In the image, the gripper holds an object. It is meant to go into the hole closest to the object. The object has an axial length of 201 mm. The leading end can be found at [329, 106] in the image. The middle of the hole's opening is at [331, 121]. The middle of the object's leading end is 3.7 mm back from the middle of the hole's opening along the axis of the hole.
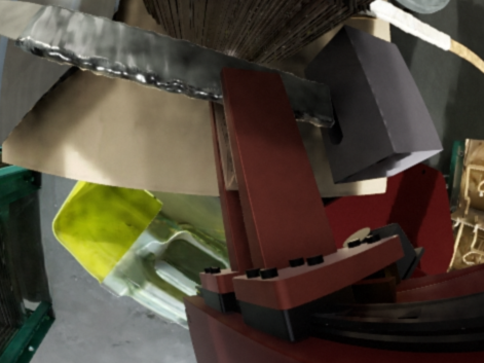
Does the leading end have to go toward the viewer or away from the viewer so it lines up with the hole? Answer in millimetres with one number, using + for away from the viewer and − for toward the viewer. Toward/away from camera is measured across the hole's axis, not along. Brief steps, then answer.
Leading end at [329, 106], hole at [331, 121]
Gap along the axis ≈ 3.7 mm
Pushed straight in, it lands at [335, 107]
Its miss has a component of 3.2 px toward the viewer
Scale that way ≈ 1.43 px/mm
Offset = 3.2 / 1.43 = 2.2 mm
=> 2.2
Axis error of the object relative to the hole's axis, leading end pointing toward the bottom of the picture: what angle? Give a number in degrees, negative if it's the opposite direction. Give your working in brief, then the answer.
Leading end at [329, 106]
50 mm back along its center line: [223, 77]
If it were straight, that would be at [224, 93]
The difference has a component of 17.5 px toward the top of the picture
At about 2.67 px/mm, that's 17.5 / 2.67 = 6.6 mm
Its tail end leans asin(6.6 / 50) = 8° that way, so its leading end points toward the bottom of the picture
=> 8
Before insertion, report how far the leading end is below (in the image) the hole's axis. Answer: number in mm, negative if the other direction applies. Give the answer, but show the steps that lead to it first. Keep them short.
Leading end at [329, 106], hole at [331, 121]
Gap along the axis ≈ 3.7 mm
Pushed straight in, it lands at [335, 107]
Its miss has a component of 14.5 px toward the top of the picture
Scale that way ≈ 2.16 px/mm
Offset = 14.5 / 2.16 = 6.7 mm
=> -6.7
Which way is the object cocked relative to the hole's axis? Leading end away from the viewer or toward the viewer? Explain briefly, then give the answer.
If it were straight, the object would be seen about 49° from end-on
It's seen about 56° from end-on
Its tail end leans 56 - 49 = 7° away from the viewer, so its leading end points toward the viewer
=> toward
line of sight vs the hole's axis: 48°
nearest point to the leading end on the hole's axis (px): [325, 121]
